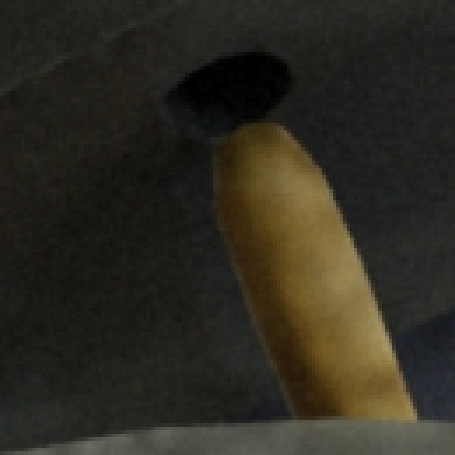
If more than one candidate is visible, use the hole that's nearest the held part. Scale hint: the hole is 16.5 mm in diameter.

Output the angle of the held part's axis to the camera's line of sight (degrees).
59.6°
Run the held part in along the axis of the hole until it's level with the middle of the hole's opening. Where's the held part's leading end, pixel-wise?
(234, 106)
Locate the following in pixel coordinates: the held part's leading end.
(244, 131)
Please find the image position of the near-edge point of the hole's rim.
(212, 61)
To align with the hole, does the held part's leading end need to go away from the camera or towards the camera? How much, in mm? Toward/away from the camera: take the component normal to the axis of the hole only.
Towards, 2.7 mm
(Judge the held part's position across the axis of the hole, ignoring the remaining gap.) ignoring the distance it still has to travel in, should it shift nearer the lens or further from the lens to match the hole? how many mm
nearer the lens, 2.7 mm
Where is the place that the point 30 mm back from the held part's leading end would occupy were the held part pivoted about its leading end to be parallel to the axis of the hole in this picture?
(338, 364)
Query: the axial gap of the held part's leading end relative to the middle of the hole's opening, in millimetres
3.7 mm
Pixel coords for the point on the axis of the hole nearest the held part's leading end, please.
(236, 122)
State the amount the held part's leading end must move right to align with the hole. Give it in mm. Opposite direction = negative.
-0.5
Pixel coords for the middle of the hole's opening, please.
(226, 96)
